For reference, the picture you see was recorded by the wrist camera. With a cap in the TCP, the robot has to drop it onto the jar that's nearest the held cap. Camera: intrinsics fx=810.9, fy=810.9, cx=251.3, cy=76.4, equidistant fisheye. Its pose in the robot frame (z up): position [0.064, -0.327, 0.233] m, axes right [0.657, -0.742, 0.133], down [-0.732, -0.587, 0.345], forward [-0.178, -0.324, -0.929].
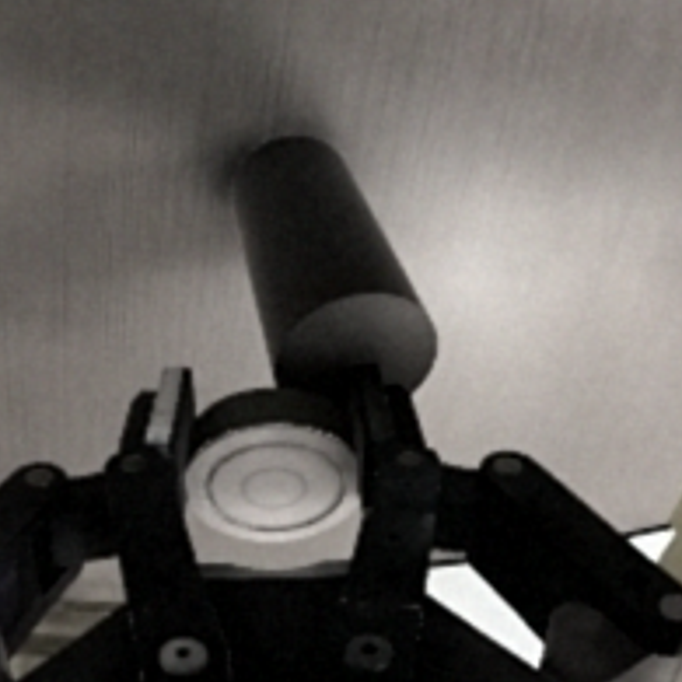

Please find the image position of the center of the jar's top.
[357, 363]

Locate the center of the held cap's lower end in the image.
[272, 448]

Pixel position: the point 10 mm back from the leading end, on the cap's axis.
[273, 480]

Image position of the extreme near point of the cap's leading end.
[251, 389]

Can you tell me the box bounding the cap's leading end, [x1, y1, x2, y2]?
[186, 387, 358, 501]

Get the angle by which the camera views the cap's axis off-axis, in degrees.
47 deg

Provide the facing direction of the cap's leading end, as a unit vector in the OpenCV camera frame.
[-0.01, -0.36, 0.93]

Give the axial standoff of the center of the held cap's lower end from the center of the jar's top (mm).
9.9 mm

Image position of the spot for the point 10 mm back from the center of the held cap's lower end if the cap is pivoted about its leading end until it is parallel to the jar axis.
[279, 479]

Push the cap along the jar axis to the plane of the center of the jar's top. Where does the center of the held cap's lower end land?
[266, 420]

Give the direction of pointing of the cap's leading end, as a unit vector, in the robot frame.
[0.09, -0.09, -0.99]

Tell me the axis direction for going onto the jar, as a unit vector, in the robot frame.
[0.00, 0.00, -1.00]

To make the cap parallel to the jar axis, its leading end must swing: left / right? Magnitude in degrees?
Left, 7 deg

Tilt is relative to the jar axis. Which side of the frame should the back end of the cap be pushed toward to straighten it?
Right

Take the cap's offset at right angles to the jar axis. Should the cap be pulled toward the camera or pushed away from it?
pulled

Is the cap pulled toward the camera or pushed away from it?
pushed

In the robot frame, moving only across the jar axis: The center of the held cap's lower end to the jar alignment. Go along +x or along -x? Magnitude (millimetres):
+x, 26.3 mm

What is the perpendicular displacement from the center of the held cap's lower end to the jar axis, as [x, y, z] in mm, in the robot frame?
[26.3, -5.7, 0.0]

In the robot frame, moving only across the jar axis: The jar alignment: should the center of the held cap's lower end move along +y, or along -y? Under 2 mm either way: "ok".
-y
